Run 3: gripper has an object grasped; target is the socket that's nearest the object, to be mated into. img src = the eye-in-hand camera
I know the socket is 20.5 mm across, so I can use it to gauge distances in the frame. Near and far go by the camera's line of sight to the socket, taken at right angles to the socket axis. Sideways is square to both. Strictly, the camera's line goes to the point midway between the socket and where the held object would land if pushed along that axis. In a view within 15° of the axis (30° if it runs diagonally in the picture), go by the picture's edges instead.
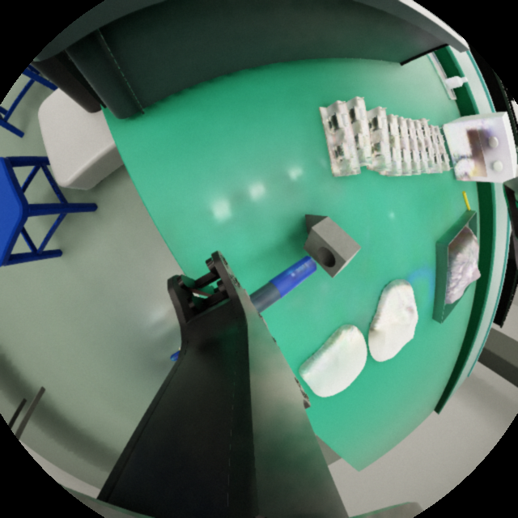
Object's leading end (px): (310, 263)
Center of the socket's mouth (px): (326, 257)
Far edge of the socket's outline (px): (320, 261)
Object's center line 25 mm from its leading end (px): (290, 278)
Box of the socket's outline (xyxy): [317, 246, 335, 267]
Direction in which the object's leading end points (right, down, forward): [0.79, -0.51, 0.34]
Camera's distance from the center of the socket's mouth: 18.2 cm
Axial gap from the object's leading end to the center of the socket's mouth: 9 mm
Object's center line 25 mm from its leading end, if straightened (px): (290, 278)
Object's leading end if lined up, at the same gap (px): (319, 262)
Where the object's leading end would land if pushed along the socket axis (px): (317, 257)

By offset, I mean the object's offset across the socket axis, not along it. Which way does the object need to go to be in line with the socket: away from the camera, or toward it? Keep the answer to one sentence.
It needs to go toward the camera.

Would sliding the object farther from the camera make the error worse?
Yes

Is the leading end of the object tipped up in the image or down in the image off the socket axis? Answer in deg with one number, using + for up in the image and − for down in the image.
-1

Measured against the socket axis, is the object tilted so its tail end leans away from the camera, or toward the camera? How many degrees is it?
Away, 1 deg
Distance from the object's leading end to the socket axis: 11 mm
